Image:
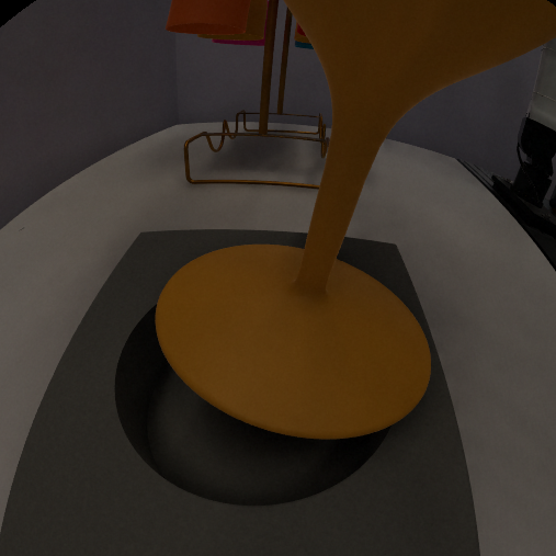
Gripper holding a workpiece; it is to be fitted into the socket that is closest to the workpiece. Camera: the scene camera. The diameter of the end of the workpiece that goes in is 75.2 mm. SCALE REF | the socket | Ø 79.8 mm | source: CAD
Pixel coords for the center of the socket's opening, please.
[255, 354]
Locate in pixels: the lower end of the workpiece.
[301, 313]
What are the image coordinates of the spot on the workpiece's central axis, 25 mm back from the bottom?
[328, 228]
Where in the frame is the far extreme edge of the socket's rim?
[265, 268]
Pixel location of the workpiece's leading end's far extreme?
[297, 252]
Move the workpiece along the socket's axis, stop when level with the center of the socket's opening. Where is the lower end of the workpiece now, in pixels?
[299, 335]
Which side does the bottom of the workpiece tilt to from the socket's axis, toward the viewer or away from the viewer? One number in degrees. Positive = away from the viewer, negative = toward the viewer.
-6
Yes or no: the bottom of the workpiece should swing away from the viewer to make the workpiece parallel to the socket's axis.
yes
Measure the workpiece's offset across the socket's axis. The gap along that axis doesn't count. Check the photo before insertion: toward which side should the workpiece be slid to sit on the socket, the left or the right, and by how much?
The left, 11.7 mm
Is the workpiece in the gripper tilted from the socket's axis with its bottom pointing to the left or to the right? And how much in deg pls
8 degrees left
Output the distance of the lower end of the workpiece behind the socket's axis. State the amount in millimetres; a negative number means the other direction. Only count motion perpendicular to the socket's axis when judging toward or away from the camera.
7.8
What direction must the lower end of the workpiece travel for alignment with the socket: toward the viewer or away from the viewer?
toward
